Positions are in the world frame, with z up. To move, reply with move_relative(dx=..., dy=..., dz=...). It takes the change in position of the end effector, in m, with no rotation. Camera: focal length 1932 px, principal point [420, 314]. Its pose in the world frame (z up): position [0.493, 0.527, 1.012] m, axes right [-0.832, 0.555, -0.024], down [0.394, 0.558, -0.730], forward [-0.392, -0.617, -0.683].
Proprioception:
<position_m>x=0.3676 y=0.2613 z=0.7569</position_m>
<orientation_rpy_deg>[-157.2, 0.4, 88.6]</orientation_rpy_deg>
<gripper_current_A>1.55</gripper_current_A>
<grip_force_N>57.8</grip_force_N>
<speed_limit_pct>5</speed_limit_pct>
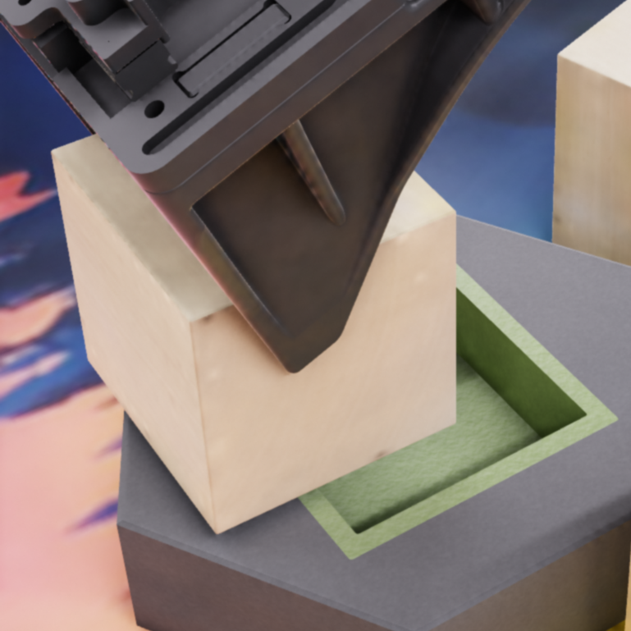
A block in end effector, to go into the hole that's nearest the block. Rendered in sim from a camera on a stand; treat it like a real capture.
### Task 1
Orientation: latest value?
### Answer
[-157.2, 0.4, 88.6]
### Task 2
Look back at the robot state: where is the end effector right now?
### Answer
x=0.3676 y=0.2613 z=0.7569
